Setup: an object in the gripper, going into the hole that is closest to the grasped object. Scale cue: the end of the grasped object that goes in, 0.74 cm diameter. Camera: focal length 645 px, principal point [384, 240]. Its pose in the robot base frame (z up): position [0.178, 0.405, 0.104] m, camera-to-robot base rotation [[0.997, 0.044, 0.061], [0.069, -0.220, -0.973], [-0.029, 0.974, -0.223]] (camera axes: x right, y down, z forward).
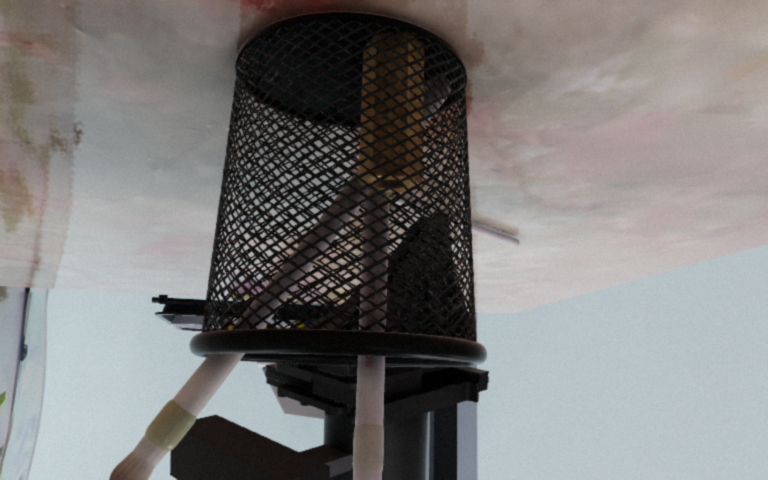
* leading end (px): [377, 190]
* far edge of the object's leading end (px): [377, 195]
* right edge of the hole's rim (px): [404, 184]
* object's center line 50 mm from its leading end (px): [371, 356]
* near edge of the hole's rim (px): [390, 179]
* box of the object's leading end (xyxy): [367, 185, 387, 195]
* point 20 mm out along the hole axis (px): [388, 251]
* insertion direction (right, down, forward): [0.03, -0.97, 0.22]
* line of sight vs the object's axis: 61°
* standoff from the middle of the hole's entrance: 0.8 mm
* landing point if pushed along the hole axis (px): [377, 187]

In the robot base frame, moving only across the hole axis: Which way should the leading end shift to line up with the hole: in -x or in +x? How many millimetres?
+x, 3.5 mm

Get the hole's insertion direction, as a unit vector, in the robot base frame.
[0.00, 0.00, -1.00]

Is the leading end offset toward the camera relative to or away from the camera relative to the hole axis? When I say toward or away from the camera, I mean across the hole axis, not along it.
away

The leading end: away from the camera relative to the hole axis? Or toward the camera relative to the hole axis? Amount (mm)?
away, 3.4 mm

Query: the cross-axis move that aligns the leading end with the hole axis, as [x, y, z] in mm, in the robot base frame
[3.5, 3.6, 0.0]

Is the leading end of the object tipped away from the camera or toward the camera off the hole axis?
away

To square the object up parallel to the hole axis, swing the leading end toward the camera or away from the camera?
toward
